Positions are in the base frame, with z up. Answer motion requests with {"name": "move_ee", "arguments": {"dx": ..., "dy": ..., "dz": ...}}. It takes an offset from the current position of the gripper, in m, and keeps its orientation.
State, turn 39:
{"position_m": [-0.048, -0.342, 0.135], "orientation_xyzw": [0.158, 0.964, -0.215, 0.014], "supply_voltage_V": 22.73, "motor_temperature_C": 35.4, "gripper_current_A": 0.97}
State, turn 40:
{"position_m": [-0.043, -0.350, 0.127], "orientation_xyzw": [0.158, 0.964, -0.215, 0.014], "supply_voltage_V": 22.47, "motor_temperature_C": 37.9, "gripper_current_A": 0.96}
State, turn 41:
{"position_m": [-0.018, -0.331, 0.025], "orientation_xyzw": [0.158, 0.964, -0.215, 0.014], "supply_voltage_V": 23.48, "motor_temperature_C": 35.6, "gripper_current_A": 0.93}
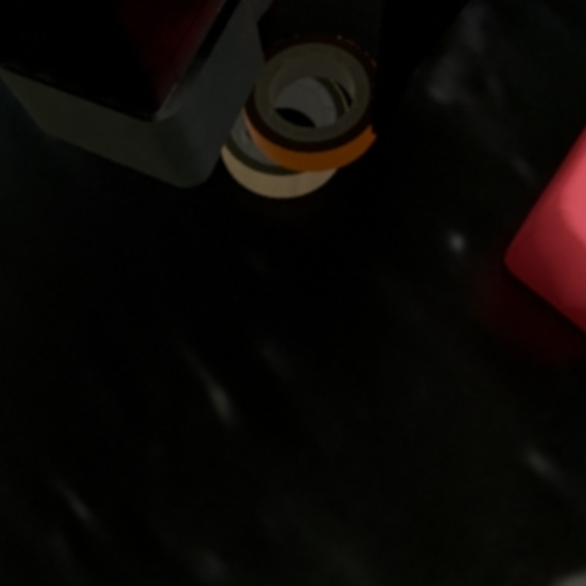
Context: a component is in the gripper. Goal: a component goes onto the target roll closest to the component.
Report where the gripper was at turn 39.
[-0.048, -0.342, 0.135]
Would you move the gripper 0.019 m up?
{"name": "move_ee", "arguments": {"dx": 0.000, "dy": 0.000, "dz": 0.019}}
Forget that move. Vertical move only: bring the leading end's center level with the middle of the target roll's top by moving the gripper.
{"name": "move_ee", "arguments": {"dx": 0.000, "dy": 0.000, "dz": -0.003}}
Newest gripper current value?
0.93 A
